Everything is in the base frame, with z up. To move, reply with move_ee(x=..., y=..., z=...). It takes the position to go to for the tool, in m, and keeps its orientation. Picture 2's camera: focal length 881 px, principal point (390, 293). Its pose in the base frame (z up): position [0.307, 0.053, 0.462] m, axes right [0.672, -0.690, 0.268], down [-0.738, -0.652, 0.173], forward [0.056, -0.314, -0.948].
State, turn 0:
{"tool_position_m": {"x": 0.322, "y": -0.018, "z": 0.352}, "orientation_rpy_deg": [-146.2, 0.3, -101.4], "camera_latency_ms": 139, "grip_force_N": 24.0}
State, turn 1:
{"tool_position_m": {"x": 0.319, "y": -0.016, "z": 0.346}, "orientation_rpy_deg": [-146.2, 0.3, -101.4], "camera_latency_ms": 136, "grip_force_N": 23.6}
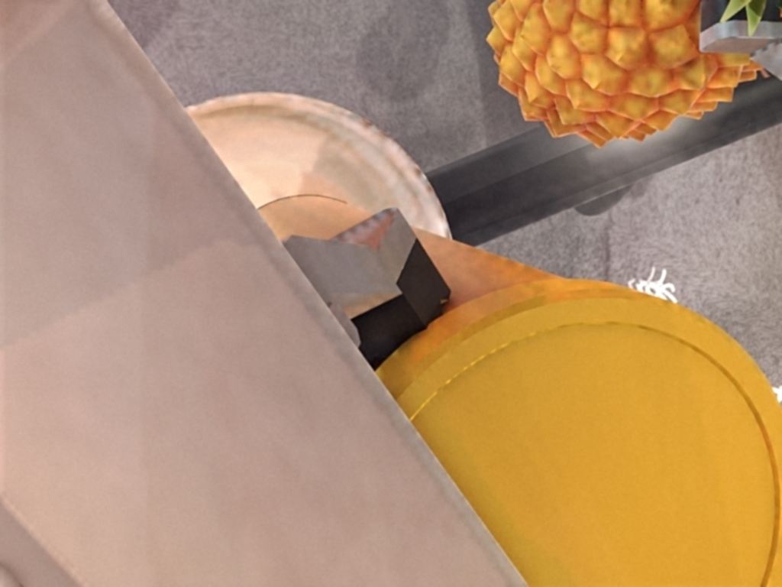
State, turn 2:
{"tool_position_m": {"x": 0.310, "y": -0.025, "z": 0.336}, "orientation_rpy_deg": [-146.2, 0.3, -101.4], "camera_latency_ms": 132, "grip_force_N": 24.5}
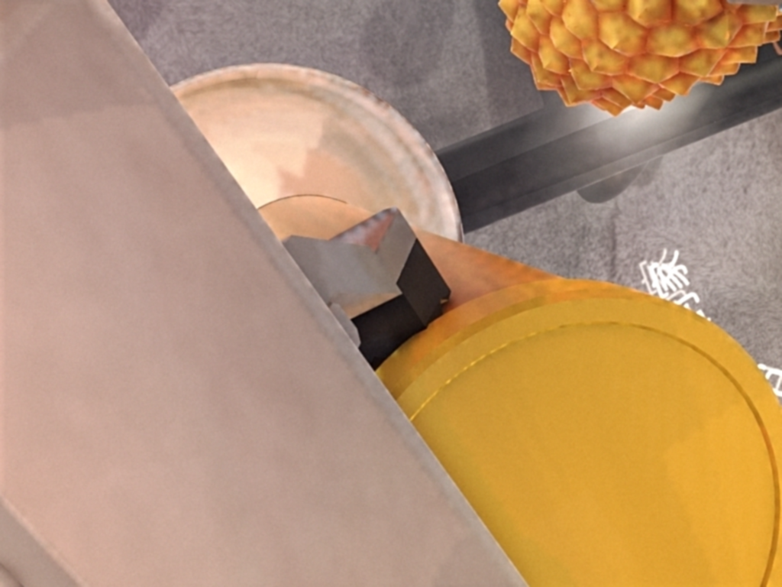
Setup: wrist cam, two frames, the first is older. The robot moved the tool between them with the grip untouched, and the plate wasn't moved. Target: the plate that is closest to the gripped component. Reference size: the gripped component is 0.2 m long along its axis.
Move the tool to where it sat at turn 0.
move_ee(x=0.322, y=-0.018, z=0.352)
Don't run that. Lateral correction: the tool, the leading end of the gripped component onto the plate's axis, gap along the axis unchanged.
move_ee(x=0.308, y=-0.039, z=0.336)
